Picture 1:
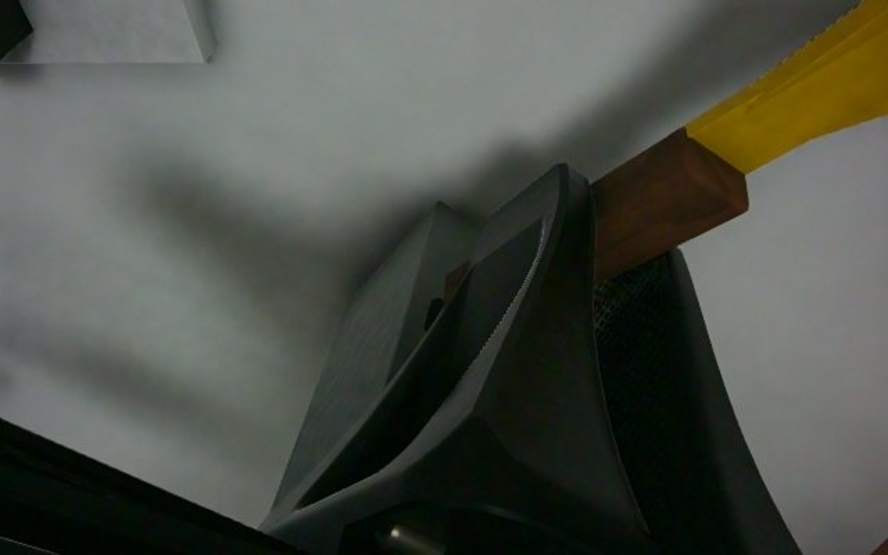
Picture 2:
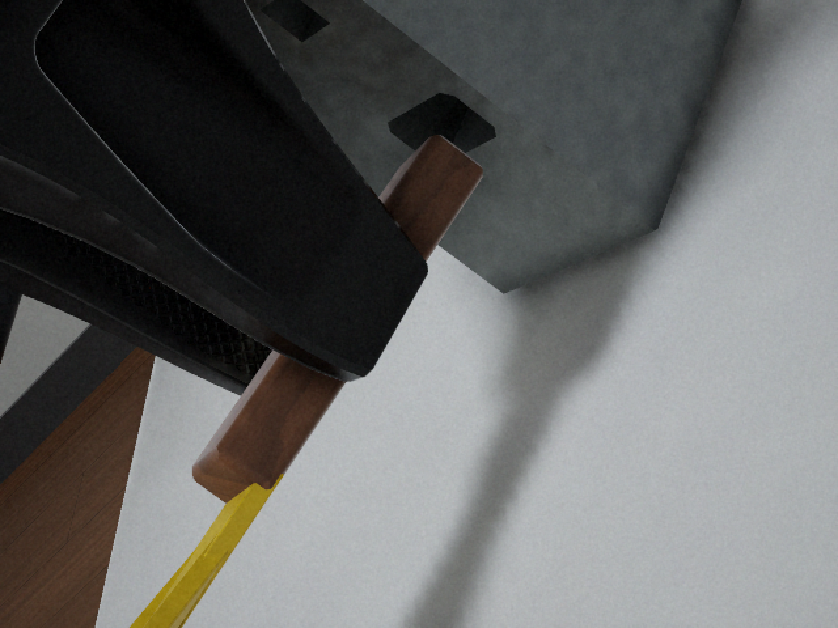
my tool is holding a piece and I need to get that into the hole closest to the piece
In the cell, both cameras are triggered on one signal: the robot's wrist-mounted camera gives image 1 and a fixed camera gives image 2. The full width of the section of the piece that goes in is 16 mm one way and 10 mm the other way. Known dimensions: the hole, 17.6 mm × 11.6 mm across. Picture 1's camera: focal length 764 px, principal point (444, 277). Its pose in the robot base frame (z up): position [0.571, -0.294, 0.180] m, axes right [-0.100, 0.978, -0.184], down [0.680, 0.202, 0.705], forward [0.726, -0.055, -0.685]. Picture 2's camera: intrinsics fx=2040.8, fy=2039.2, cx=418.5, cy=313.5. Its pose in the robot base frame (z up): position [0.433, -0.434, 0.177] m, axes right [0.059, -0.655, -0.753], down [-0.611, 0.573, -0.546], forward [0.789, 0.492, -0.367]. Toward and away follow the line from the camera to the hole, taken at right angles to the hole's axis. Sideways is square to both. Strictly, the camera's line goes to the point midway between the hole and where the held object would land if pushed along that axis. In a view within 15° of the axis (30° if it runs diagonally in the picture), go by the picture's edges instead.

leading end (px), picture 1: (470, 305)
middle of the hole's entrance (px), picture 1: (461, 332)
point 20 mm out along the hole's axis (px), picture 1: (516, 285)
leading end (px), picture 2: (445, 164)
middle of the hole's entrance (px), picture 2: (441, 129)
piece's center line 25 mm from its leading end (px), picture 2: (361, 287)
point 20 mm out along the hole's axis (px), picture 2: (395, 230)
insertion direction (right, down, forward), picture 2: [0.34, -0.80, 0.49]
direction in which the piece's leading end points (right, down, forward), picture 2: [0.50, -0.75, 0.43]
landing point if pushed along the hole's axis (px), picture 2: (459, 131)
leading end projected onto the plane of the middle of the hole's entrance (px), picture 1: (453, 320)

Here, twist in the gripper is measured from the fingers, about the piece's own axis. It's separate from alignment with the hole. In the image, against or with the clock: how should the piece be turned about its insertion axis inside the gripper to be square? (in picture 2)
with the clock

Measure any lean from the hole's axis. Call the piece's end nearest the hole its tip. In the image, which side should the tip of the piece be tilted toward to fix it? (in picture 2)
Left

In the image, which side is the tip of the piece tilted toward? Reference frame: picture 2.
Right

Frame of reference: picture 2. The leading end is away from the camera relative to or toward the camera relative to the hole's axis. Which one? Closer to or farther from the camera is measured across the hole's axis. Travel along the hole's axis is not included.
toward

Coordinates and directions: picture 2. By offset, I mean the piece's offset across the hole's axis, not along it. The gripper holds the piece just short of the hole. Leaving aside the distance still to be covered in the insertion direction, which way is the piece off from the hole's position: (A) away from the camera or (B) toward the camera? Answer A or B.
B

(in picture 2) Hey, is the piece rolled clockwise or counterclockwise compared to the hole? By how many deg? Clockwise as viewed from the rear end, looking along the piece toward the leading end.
12 degrees counterclockwise

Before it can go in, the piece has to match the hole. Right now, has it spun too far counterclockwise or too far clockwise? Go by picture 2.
counterclockwise

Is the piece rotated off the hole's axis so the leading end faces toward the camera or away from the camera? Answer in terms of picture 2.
toward

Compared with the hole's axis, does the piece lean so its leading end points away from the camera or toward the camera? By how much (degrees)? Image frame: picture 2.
4 degrees toward
